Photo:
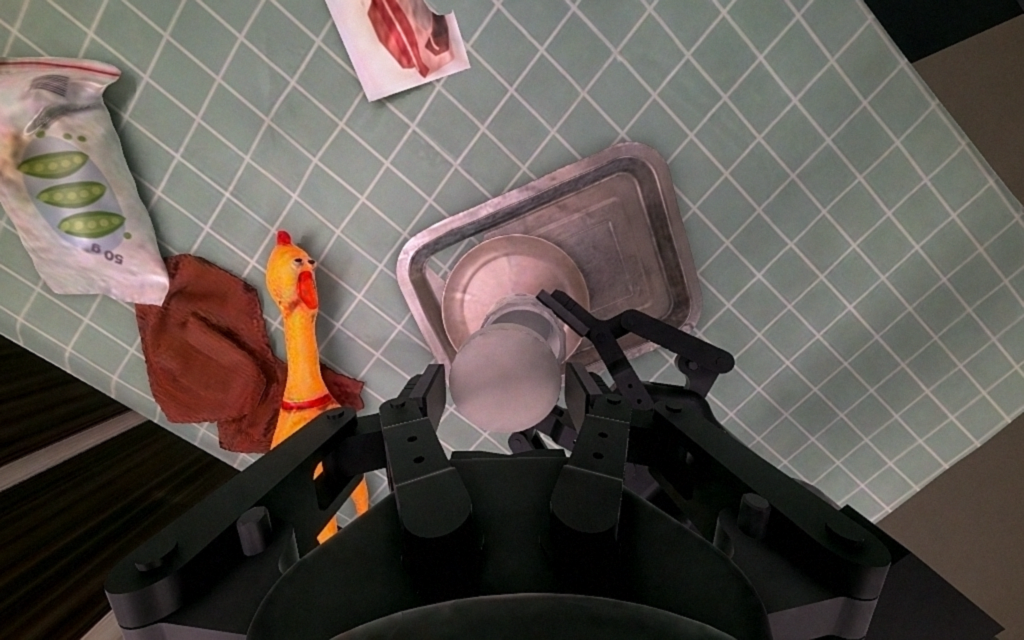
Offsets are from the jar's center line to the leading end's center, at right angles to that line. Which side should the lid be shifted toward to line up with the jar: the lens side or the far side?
the lens side
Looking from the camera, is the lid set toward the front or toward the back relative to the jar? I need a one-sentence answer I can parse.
It is set toward the back.
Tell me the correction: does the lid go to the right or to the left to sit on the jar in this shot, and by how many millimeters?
To the right, 7 millimeters
